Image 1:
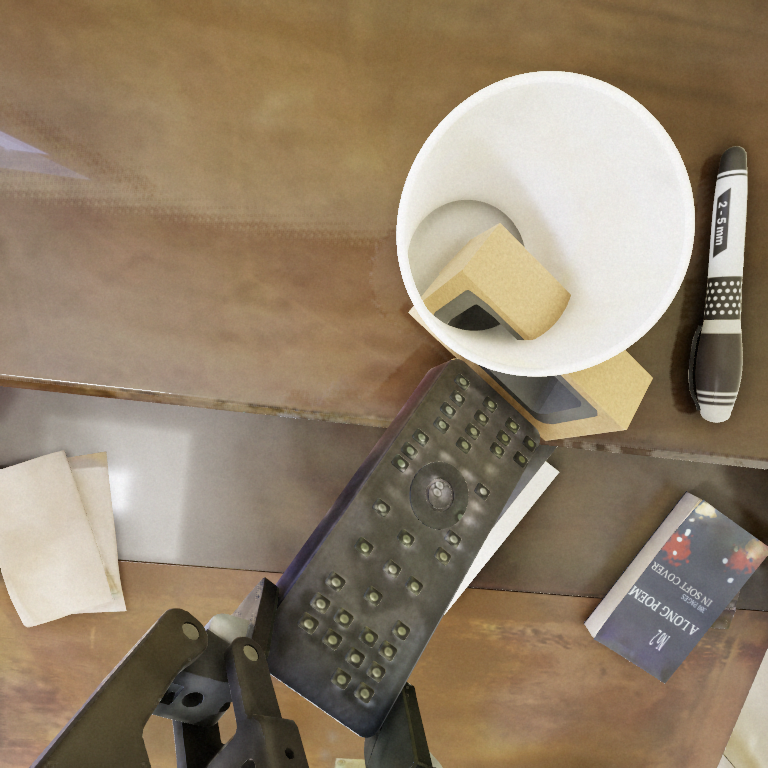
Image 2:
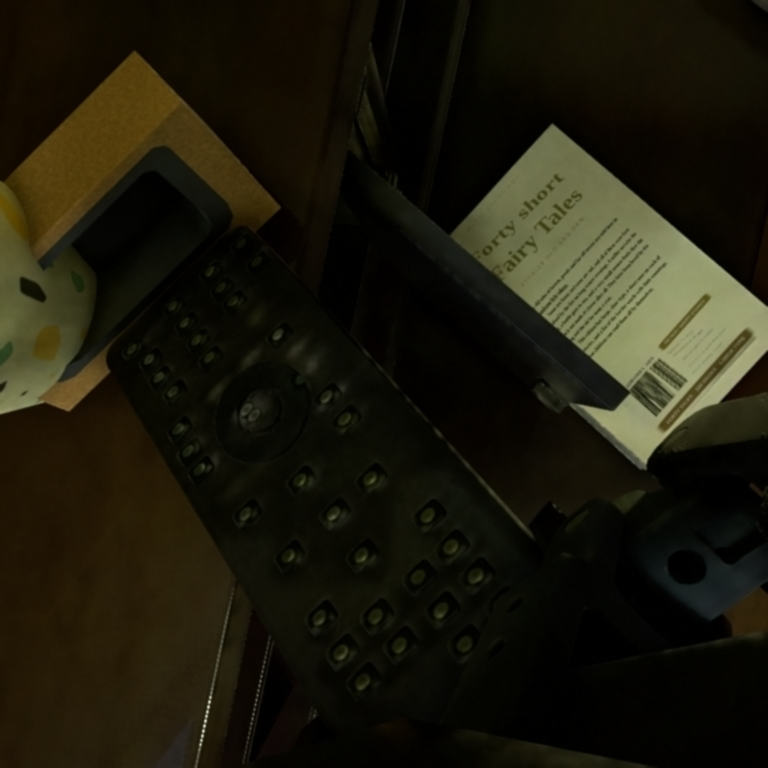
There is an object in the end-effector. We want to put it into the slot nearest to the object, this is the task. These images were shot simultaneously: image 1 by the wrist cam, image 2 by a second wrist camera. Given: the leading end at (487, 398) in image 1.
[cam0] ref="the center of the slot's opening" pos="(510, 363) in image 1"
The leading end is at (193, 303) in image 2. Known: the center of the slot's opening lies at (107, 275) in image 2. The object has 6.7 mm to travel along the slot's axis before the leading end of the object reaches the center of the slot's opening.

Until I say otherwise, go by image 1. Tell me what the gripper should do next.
Shift the object 25.3 mm closer to the camera. Then push it straight in.

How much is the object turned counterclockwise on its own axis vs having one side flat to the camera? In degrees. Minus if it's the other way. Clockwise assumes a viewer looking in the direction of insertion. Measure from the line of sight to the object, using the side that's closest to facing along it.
-23
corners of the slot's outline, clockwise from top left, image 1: (441, 325), (478, 302), (585, 405), (537, 415)
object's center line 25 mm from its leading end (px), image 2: (232, 355)
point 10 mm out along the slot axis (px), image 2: (120, 296)
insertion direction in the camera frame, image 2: [-0.56, -0.66, 0.50]
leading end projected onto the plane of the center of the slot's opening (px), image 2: (183, 290)
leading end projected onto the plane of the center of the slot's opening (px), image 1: (494, 388)

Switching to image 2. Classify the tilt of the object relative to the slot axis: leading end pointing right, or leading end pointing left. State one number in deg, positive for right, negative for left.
-1
